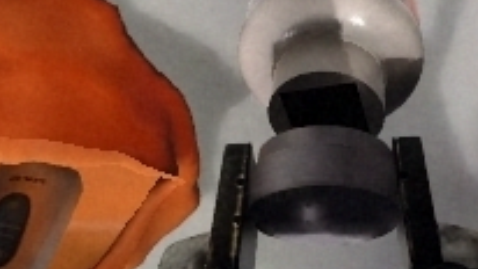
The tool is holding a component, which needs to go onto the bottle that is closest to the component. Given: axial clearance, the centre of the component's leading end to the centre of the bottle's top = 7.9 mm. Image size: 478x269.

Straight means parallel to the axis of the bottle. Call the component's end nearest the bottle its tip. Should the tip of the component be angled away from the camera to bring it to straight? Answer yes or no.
yes
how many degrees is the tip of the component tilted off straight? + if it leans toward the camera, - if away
+14°
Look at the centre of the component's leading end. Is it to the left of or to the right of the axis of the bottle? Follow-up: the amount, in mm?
right, 1 mm
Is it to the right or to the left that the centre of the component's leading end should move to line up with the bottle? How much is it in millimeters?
left, 1 mm
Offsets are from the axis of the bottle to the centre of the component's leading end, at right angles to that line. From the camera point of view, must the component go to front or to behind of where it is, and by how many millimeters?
To front, 9 mm
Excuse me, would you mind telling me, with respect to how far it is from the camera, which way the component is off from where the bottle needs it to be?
Too far from the camera
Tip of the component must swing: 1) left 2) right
2
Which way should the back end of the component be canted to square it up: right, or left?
It should be canted left.
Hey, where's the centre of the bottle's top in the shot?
(325, 116)
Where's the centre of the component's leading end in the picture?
(325, 159)
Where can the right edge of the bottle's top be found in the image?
(385, 120)
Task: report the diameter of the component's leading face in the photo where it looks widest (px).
135 px
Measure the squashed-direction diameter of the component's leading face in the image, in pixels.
63 px
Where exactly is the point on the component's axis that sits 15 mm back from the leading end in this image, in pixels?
(324, 213)
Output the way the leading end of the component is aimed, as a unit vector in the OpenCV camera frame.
[0.01, -0.78, 0.62]
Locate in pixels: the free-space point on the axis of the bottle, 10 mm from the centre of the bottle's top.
(323, 143)
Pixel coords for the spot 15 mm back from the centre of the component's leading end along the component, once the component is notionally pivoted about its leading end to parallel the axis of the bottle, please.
(322, 205)
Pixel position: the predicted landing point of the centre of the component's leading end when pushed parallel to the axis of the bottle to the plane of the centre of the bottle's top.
(326, 138)
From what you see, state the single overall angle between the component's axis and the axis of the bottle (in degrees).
15°
